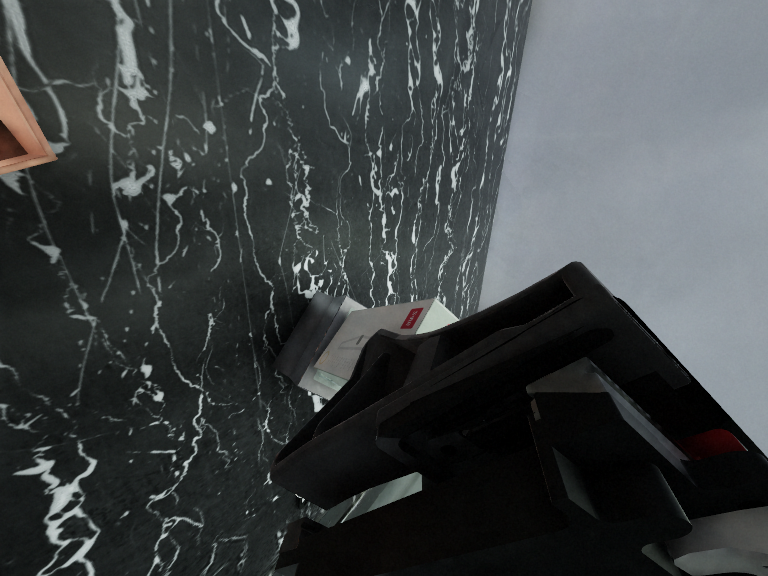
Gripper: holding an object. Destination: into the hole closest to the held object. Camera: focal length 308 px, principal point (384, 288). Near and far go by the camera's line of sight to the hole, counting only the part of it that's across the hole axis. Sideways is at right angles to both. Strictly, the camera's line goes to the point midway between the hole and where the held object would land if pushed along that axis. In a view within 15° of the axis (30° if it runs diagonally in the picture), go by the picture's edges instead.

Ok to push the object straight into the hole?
Not yet. Tilt the object's back end 3° down in the image, pivoting on its leading end. Turn it 8° counterclockwise, as seen from its back end. Shift the object 1 mm down in the image and 7 mm away from the camera. Then push it straight in.
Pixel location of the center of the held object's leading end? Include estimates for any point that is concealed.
(349, 350)
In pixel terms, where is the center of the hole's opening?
(354, 353)
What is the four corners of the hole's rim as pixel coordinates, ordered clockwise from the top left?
(351, 312), (387, 333), (357, 395), (318, 376)
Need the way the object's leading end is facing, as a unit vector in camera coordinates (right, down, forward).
[-0.47, 0.12, 0.88]
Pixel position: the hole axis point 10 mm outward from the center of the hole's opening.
(358, 355)
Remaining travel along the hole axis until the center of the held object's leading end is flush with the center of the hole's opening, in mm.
6 mm
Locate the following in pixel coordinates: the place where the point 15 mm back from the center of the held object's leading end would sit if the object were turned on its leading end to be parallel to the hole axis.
(356, 352)
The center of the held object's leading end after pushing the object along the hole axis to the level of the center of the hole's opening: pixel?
(347, 349)
